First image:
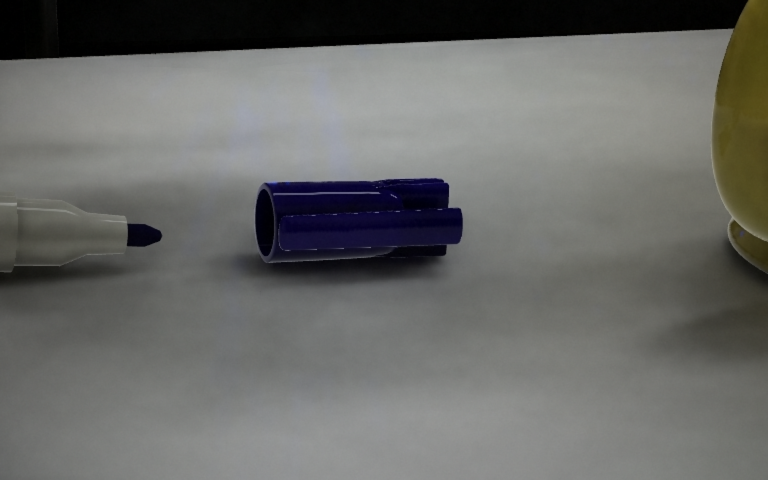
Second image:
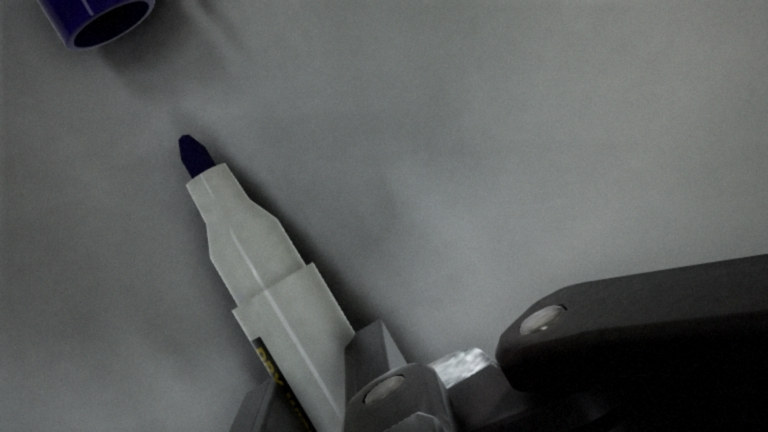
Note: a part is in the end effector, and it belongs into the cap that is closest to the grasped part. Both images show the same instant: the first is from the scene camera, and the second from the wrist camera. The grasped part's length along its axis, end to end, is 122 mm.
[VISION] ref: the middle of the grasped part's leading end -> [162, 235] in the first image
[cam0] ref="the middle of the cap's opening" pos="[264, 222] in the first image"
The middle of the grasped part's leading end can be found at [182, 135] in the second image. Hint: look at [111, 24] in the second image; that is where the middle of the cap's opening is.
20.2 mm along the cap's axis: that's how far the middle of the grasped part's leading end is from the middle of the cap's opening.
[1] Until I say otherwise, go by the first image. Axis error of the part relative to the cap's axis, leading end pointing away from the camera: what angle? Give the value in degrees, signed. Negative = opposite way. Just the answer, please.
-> 1
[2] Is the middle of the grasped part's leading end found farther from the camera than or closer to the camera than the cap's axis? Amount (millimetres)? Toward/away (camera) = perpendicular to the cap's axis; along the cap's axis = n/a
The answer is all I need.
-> 1 mm farther
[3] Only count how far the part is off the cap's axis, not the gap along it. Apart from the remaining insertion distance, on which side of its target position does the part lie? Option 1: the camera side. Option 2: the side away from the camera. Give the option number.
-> 2
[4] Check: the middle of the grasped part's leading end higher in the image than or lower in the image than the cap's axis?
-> Lower
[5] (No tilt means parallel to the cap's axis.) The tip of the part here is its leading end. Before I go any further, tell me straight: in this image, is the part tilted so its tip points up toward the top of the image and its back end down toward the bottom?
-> No
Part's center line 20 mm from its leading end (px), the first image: [57, 232]
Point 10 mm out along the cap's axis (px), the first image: [214, 224]
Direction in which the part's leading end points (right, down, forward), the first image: [0.93, 0.03, 0.35]
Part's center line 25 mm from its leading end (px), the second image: [261, 267]
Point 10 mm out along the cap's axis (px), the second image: [145, 78]
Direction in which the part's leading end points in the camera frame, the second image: [-0.52, -0.86, 0.01]
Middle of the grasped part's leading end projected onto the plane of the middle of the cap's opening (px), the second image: [114, 27]
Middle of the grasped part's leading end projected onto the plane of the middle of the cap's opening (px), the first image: [263, 232]
